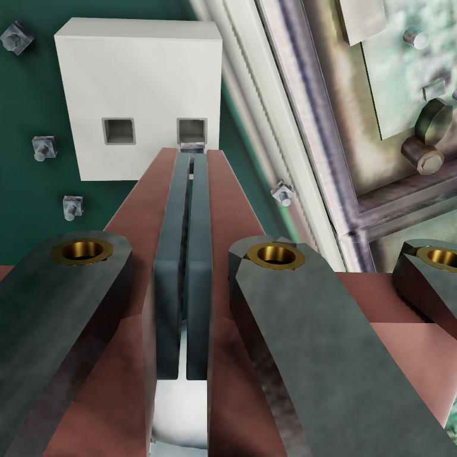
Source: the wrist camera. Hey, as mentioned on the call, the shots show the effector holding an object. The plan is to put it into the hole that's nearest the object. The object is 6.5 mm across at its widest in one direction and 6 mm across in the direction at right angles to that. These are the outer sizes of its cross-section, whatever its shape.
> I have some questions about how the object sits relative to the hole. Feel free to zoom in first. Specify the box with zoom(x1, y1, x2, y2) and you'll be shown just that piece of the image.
zoom(140, 100, 240, 200)
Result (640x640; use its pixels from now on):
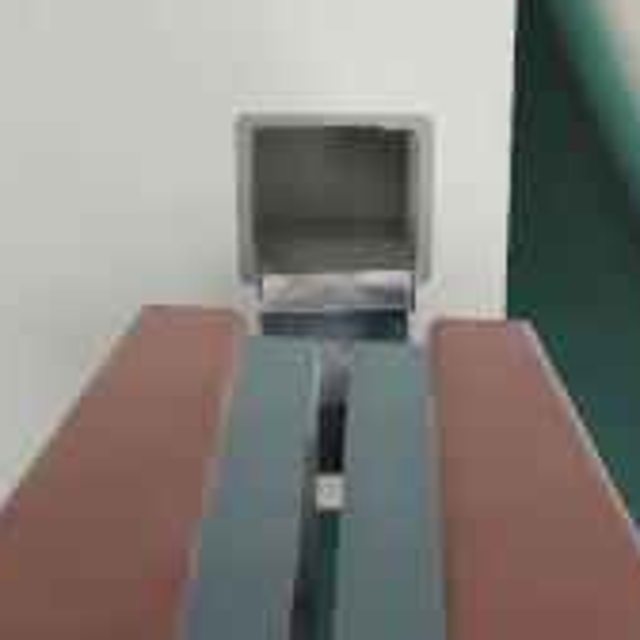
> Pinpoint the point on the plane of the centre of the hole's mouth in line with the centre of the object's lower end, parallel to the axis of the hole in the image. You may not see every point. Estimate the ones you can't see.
(336, 248)
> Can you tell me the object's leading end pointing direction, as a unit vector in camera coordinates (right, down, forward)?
[-0.02, -0.59, 0.81]
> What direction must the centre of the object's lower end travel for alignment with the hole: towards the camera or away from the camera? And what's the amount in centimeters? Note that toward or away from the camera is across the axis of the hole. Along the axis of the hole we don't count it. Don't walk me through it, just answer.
towards, 0.2 cm
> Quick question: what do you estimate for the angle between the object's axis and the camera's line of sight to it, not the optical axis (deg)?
26°
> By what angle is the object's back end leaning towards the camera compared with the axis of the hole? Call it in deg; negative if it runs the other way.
1
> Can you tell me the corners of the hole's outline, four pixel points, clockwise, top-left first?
(249, 127), (419, 127), (417, 273), (253, 274)
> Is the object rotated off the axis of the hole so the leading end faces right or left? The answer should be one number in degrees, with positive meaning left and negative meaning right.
-5
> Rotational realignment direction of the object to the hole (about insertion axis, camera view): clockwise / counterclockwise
clockwise
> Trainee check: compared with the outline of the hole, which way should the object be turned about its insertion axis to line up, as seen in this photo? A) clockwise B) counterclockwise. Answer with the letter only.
A
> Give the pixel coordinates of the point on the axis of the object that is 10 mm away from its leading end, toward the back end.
(332, 433)
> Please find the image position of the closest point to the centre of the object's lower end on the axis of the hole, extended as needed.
(342, 274)
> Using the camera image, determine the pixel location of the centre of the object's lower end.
(344, 323)
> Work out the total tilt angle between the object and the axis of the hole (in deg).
5°
